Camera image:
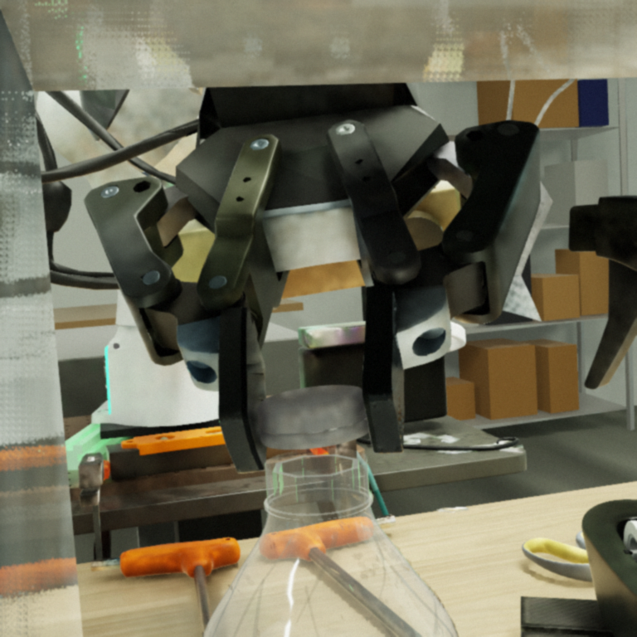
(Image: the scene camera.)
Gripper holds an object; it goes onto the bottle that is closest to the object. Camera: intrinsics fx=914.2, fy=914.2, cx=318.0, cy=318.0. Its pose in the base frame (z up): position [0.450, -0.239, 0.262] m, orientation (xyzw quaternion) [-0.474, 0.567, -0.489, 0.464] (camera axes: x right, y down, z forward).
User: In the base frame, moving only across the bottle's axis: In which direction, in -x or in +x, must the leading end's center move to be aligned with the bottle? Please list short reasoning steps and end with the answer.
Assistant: Move right ≈ -0.6 mm, along [-0.10, -0.99, 0.00]
Move away from the camera ≈ -2.4 mm, along [0.99, -0.10, 0.00]
x: -0.6 × -0.1 + -2.4 × 0.99 = -2.3 mm
So: -x
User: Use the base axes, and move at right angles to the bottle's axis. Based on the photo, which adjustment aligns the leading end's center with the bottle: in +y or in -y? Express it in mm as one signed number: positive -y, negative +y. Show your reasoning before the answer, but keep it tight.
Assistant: Move right ≈ -0.6 mm, along [-0.10, -0.99, 0.00]
Move away from the camera ≈ -2.4 mm, along [0.99, -0.10, 0.00]
y: -0.6 × -0.99 + -2.4 × -0.1 = 0.8 mm
So: -0.8
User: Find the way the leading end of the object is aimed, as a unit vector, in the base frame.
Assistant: [0.00, -0.07, -1.00]
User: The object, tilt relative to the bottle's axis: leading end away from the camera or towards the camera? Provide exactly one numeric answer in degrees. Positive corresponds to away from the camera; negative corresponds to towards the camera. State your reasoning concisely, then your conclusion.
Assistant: Leading end at (316,434)
10 mm back along its center line: (311,393)
If it were straight, that would be at (314,393)
The difference has a component of 0.0 px towards the camera
At about 0.74 px/mm, that's 0.0 / 0.74 = 0.0 mm
Its top leans asin(0.0 / 10) = 0° that way
So: 0
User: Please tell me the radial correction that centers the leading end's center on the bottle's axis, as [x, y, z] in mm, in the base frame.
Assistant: [-2.3, 0.8, 0.0]
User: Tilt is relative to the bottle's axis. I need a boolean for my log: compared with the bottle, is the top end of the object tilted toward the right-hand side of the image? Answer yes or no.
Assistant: no
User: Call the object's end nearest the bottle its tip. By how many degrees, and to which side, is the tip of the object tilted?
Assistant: 4° to the right
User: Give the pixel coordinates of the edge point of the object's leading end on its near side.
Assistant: (317,448)
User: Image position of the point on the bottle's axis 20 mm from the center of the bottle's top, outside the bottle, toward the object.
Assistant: (310,380)
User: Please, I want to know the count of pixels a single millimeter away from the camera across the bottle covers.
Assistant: 1.1
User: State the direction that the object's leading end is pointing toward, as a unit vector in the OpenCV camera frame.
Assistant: [0.13, 0.99, 0.10]
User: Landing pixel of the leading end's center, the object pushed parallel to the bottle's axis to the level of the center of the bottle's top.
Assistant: (318,462)
